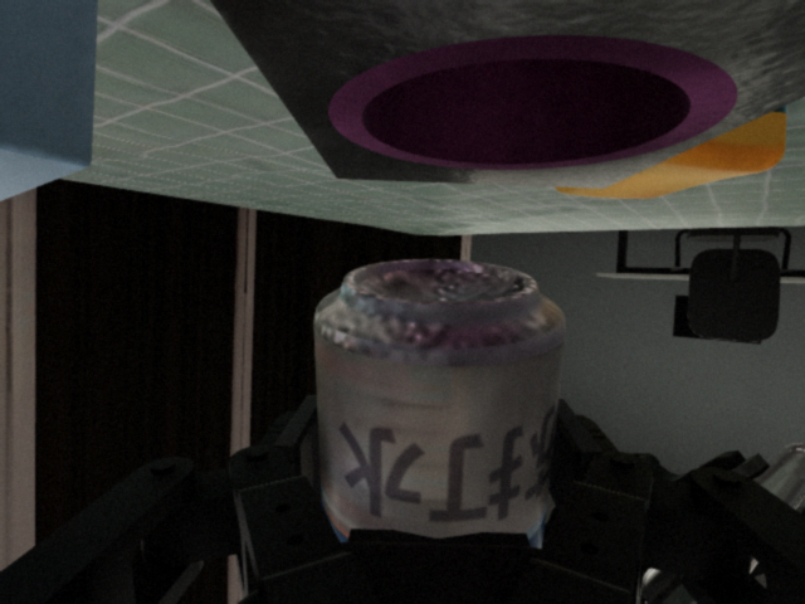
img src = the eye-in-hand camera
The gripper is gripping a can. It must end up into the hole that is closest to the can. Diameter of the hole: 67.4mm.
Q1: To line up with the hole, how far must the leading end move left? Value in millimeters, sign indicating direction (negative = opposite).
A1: -16.1

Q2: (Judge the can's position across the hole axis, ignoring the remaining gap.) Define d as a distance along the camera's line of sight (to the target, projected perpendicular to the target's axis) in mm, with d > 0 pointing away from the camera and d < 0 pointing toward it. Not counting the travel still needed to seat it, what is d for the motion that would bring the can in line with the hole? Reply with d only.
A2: -13.5

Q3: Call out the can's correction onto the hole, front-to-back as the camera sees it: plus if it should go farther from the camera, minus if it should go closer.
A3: -13.5 mm

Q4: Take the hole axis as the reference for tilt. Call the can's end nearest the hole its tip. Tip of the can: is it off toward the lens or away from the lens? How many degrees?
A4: Toward the lens, 14°
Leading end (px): (439, 277)
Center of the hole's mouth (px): (514, 128)
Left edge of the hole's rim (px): (365, 128)
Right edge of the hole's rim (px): (676, 127)
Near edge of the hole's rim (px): (533, 58)
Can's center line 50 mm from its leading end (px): (433, 446)
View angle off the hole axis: 73°
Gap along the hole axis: 33.6 mm
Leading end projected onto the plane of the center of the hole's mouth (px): (444, 144)
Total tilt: 14°
